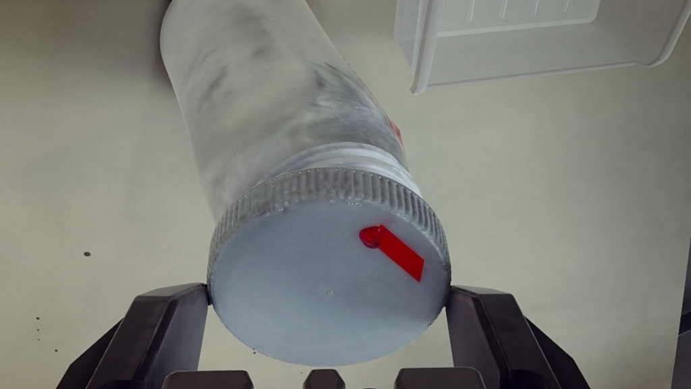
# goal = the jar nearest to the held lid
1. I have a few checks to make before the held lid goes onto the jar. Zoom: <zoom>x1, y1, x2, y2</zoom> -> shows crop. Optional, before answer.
<zoom>90, 9, 470, 389</zoom>
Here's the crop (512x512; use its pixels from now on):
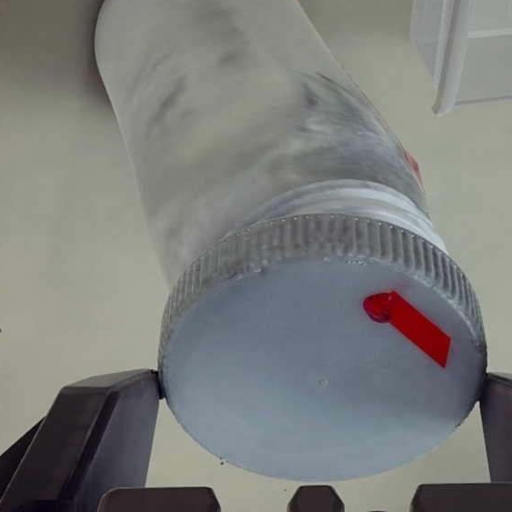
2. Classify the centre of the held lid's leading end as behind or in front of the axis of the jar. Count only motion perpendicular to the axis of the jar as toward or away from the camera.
In front
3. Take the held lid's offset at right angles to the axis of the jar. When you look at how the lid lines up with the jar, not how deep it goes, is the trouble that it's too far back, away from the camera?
No
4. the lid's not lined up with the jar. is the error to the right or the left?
to the left
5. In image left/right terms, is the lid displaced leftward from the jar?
Yes
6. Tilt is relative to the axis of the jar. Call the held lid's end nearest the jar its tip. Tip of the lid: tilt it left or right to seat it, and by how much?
Left by 16°
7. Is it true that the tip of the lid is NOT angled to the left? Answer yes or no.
yes
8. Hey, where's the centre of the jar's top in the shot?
(331, 313)
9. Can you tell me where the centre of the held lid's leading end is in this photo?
(322, 339)
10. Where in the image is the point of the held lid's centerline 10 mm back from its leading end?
(323, 385)
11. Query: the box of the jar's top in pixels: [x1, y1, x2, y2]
[206, 208, 448, 407]
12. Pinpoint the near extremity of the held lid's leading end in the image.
(268, 217)
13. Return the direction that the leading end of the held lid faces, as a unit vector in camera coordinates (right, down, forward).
[-0.03, -0.62, 0.78]
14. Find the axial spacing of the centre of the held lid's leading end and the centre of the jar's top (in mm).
10.8 mm
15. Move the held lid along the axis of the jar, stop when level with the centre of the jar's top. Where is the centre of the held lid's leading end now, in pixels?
(303, 296)
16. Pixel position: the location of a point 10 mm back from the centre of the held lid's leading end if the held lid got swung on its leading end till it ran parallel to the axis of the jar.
(342, 382)
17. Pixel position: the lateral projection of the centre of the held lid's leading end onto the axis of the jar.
(352, 356)
